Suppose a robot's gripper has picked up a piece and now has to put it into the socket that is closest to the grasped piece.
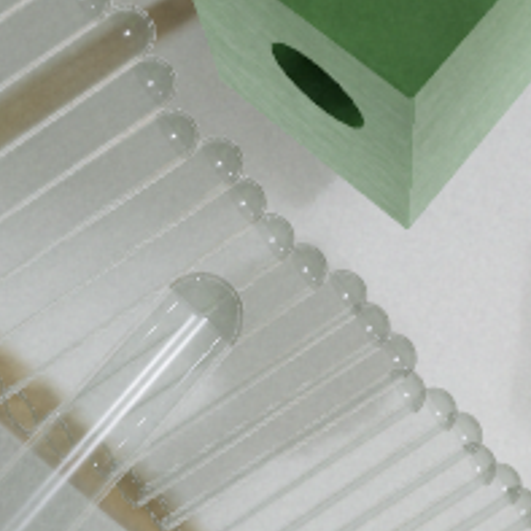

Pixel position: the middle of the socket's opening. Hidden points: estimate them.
(317,85)
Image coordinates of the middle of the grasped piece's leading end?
(230,282)
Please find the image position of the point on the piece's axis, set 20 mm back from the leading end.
(120,407)
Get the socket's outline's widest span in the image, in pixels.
122
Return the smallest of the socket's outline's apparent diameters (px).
31
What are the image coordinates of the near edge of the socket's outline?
(326,72)
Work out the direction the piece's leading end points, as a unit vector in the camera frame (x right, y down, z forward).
[0.66, -0.69, 0.31]
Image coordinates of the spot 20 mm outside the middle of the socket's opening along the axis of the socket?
(220,191)
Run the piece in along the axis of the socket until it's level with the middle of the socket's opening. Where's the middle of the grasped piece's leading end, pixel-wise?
(372,120)
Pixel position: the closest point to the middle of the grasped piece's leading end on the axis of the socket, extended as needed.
(177,239)
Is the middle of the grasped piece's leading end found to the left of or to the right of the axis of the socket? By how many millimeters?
8.9 mm right
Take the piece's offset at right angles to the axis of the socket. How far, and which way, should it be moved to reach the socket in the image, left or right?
8.9 mm left
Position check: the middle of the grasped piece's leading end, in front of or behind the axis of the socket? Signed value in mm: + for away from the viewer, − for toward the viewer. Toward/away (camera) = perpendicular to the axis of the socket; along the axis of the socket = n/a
-6.2
